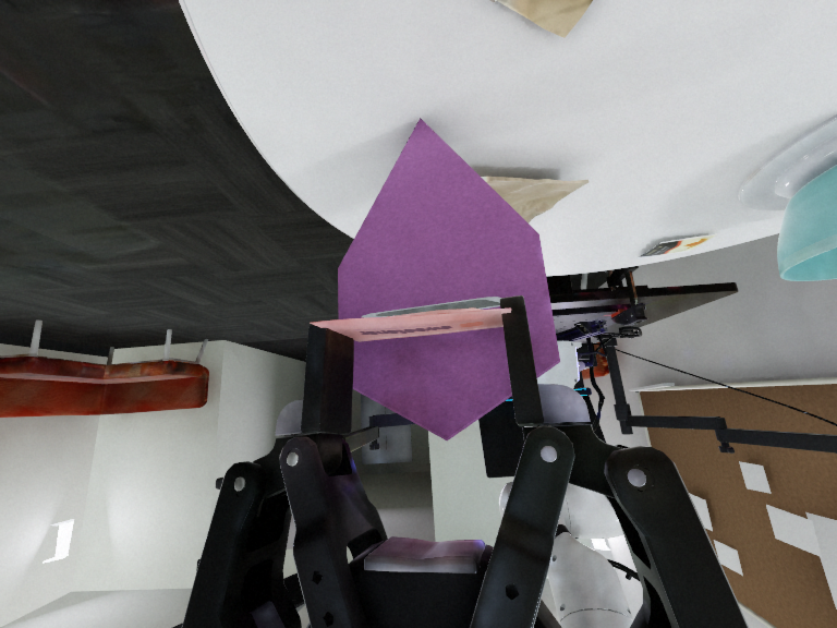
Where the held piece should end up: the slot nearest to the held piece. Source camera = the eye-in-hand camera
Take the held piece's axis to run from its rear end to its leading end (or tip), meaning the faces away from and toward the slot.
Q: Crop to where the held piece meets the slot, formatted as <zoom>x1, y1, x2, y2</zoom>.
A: <zoom>240, 190, 530, 480</zoom>
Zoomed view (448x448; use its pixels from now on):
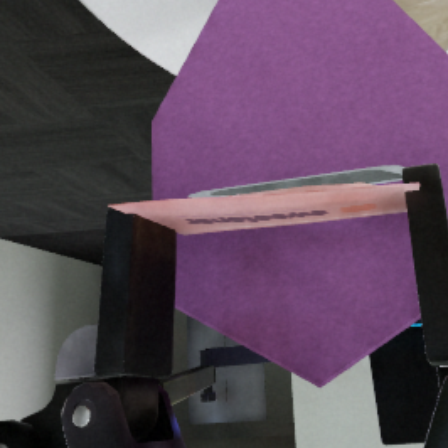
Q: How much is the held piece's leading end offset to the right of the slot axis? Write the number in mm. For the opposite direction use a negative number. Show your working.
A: Leading end at [292, 224], slot at [303, 185]
Gap along the axis ≈ 32.0 mm
Pushed straight in, it lands at [316, 240]
Its miss has a component of 12.1 px to the right
Scale that way ≈ 3.09 px/mm
Offset = 12.1 / 3.09 = 3.9 mm
Answer: 3.9
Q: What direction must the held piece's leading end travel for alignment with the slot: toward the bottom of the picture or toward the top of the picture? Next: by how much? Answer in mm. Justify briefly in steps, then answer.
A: Leading end at [292, 224], slot at [303, 185]
Gap along the axis ≈ 32.0 mm
Pushed straight in, it lands at [316, 240]
Its miss has a component of 55.5 px toward the bottom of the picture
Scale that way ≈ 3.09 px/mm
Offset = 55.5 / 3.09 = 18.0 mm
Answer: 18.0 mm up
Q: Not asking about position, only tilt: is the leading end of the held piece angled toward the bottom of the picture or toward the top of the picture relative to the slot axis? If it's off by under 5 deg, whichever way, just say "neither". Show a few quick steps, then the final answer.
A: Leading end at [292, 224]
30 mm back along its center line: [257, 198]
If it were straight, that would be at [259, 200]
The difference has a component of 2.3 px toward the top of the picture
At about 4.8 px/mm, that's 2.3 / 4.8 = 0.5 mm
Its rear end leans asin(0.5 / 30) = 1° that way, so its leading end points toward the bottom of the picture
Answer: neither
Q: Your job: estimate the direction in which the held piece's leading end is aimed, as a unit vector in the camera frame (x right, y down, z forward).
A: [0.27, 0.23, 0.94]
